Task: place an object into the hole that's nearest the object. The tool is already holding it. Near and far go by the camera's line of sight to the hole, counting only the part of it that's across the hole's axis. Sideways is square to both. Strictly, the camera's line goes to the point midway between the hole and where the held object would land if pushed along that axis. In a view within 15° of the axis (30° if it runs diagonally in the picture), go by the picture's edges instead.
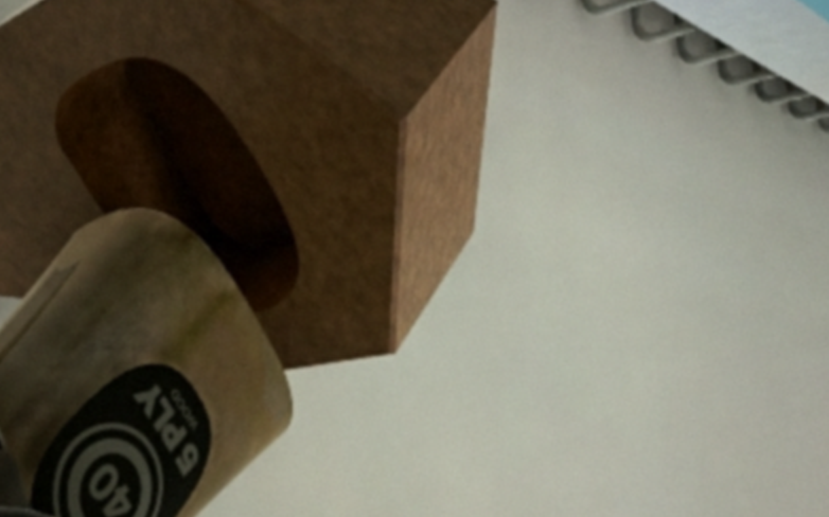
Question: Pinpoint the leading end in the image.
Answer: [187, 327]
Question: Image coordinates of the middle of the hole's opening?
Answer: [178, 195]
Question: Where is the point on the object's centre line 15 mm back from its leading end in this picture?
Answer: [117, 399]
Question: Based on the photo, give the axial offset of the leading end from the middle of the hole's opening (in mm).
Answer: 8.5
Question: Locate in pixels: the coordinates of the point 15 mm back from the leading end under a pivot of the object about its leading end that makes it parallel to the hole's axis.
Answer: [121, 406]
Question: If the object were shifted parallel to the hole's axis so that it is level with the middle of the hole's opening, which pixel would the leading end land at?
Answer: [221, 286]
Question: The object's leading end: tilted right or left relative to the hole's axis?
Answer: right
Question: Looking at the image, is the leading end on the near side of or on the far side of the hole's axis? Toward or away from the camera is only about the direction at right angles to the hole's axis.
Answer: far side
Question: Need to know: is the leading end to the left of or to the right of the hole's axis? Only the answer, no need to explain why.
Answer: right
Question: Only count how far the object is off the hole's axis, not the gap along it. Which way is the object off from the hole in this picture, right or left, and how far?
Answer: Right, 11.3 mm
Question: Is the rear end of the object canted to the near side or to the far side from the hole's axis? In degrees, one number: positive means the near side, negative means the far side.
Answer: +1.9
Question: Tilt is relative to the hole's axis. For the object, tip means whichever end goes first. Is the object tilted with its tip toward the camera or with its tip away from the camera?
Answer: It's tilted 1.9° with its tip away from the camera.
